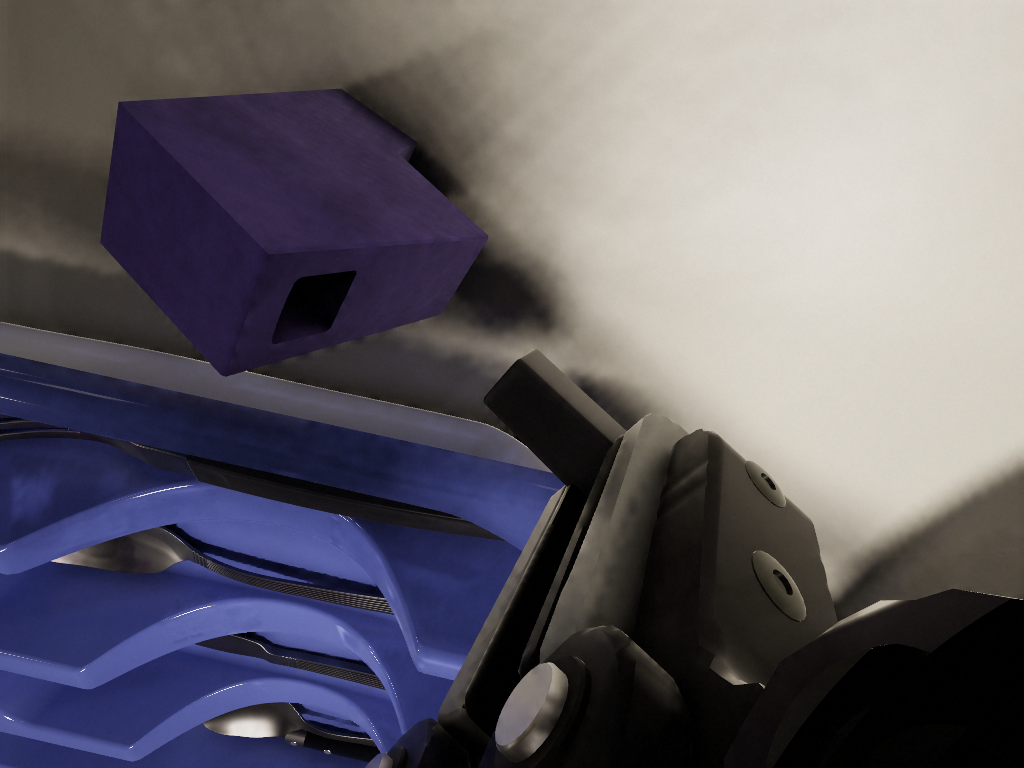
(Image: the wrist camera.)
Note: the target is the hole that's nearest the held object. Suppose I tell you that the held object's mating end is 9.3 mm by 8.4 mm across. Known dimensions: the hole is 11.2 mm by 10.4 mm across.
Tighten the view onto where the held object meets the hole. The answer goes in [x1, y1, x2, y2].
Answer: [120, 70, 610, 560]
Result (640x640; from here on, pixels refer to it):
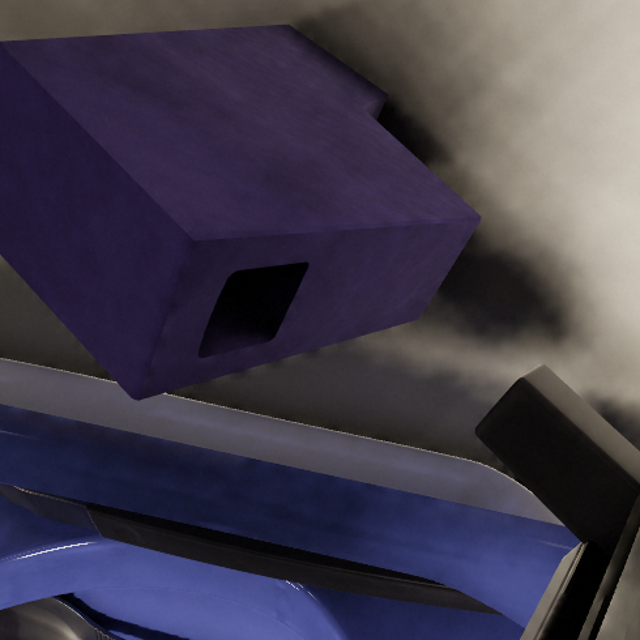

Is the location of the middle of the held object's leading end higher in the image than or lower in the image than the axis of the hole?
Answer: higher

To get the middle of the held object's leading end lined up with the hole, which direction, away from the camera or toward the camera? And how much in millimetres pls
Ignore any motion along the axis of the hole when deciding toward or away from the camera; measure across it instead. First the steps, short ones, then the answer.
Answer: Leading end at (507, 396), hole at (253, 309)
Gap along the axis ≈ 23.5 mm
Pushed straight in, it lands at (358, 253)
Its miss has a component of 31.7 px away from the camera
Scale that way ≈ 4.8 px/mm
Offset = 31.7 / 4.8 = 6.6 mm
=> toward, 6.6 mm

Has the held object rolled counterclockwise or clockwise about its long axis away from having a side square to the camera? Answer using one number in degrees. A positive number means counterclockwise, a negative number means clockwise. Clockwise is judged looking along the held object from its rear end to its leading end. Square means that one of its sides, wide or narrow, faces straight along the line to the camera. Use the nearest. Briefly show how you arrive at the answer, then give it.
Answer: Across its leading end, its midline runs from (483, 422) to (532, 367)
Square to the camera, that would run from (480, 424) to (534, 367)
So it's rolled about 23° counterclockwise
=> 23

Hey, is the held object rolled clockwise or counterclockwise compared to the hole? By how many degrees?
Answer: clockwise, 8°

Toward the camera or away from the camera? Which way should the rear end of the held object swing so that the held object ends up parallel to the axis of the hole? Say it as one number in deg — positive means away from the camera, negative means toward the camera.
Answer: -4

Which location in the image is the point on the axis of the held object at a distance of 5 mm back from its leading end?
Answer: (541, 428)

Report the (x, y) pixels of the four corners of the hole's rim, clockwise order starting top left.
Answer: (228, 271), (311, 261), (273, 340), (192, 360)

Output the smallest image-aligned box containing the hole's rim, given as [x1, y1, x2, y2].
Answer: [192, 261, 311, 360]

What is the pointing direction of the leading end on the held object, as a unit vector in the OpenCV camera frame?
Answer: [-0.72, -0.69, 0.07]

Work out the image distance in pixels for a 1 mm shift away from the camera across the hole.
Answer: 5.4

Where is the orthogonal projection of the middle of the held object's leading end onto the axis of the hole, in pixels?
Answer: (414, 473)
